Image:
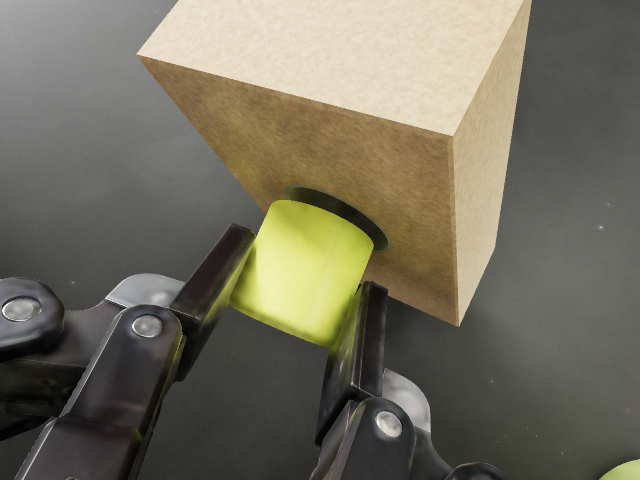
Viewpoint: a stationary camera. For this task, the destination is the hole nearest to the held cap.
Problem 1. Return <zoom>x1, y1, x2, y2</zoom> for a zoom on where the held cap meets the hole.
<zoom>200, 30, 480, 310</zoom>
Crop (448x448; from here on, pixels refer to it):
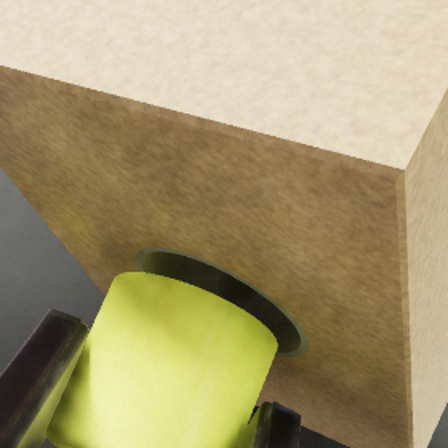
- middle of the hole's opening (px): x=219, y=305
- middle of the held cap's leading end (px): x=194, y=315
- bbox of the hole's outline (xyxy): [142, 251, 300, 352]
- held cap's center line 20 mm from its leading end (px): x=150, y=421
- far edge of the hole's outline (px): x=206, y=325
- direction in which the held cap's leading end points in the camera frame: [0.38, -0.89, 0.25]
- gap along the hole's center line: 4 mm
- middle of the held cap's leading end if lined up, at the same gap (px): x=208, y=325
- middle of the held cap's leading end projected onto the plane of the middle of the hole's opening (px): x=206, y=294
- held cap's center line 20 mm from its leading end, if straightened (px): x=137, y=415
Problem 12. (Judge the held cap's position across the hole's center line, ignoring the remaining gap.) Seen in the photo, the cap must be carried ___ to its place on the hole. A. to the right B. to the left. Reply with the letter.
A
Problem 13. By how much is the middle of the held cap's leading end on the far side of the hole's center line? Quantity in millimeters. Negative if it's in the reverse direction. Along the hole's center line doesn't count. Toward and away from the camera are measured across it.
-1
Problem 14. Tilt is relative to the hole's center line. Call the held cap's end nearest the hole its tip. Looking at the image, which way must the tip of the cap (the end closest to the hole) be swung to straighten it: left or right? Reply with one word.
right
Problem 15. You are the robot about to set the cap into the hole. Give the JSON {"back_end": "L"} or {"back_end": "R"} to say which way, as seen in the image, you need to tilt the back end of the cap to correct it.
{"back_end": "L"}
